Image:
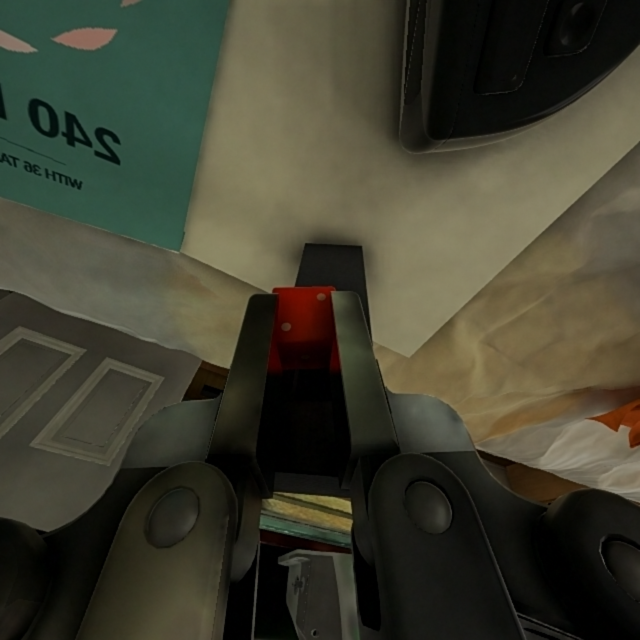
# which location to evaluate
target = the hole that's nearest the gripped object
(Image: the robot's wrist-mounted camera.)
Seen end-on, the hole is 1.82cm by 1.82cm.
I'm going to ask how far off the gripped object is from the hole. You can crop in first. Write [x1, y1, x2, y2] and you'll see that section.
[210, 280, 370, 440]
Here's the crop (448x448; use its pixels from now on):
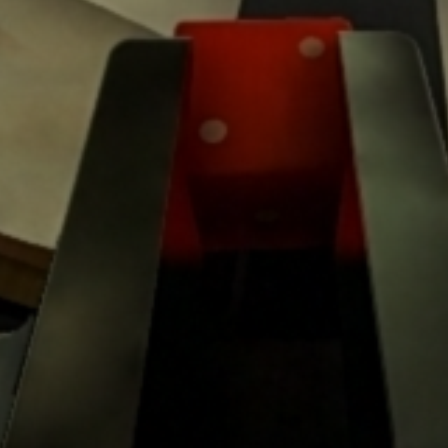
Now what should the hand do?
Tilt the gripped object's back end 14.4° away from the camera, pivoting on its leading end. Turn it 7.1° clockwise, as seen from its back end. Move the gripped object 5.8 mm right and 3.0 mm toward the camera. Then slide it straight in.
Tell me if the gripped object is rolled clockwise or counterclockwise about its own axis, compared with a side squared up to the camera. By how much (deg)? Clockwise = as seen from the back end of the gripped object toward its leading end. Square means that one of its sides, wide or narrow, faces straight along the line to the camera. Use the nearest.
clockwise, 0.3°
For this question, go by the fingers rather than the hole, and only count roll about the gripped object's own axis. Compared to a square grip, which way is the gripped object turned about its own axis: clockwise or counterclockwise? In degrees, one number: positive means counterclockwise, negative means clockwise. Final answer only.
0.5
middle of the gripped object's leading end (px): (266, 179)
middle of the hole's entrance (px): (321, 262)
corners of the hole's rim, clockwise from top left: (248, 194), (403, 204), (408, 344), (224, 331)
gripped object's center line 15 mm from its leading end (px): (264, 94)
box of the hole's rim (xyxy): [224, 194, 408, 344]
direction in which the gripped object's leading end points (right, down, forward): [-0.03, 0.55, 0.83]
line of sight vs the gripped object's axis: 28.5°
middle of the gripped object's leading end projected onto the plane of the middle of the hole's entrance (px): (268, 240)
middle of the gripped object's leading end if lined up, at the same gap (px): (324, 202)
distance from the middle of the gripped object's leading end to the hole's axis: 6.5 mm
